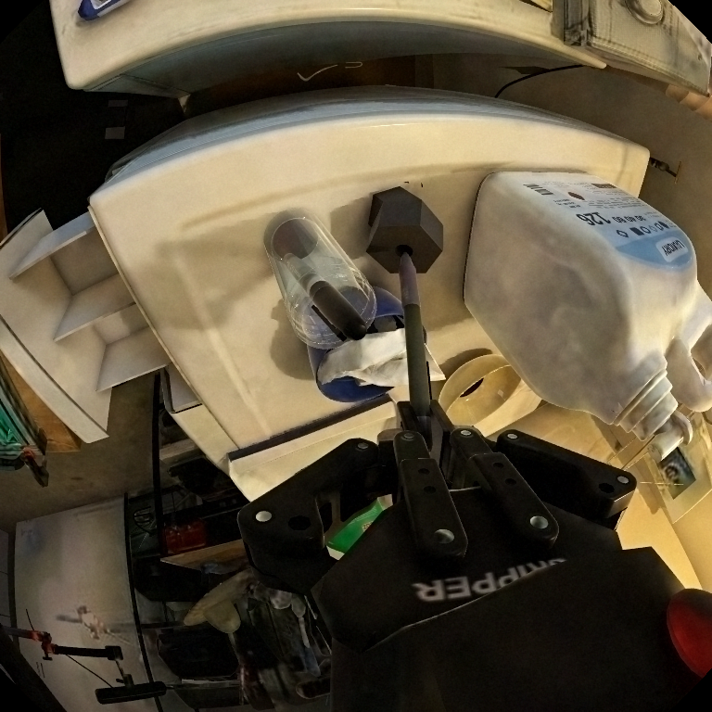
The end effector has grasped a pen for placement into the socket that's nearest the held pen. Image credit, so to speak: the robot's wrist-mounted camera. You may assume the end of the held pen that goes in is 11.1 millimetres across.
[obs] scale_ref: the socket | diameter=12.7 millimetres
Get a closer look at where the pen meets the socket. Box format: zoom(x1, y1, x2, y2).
zoom(360, 220, 460, 320)
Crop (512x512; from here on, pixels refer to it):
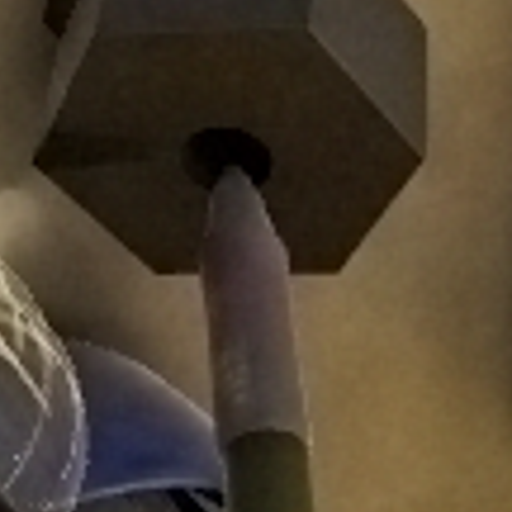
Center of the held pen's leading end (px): [231, 171]
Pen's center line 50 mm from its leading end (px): [266, 470]
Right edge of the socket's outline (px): [272, 167]
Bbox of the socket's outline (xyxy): [179, 127, 272, 193]
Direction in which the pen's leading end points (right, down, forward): [0.01, -0.87, 0.49]
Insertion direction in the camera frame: [0.17, -0.88, 0.43]
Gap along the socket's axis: 6 mm
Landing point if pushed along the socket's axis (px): [234, 141]
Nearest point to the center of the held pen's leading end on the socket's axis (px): [221, 191]
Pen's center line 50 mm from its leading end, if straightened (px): [192, 478]
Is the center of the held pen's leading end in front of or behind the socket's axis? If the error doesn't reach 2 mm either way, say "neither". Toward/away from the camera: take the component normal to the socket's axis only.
In front
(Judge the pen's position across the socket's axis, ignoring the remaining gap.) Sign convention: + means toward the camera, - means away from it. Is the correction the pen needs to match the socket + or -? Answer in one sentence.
The correction is -.
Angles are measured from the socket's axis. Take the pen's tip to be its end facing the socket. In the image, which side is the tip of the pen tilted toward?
Left
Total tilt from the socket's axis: 10°
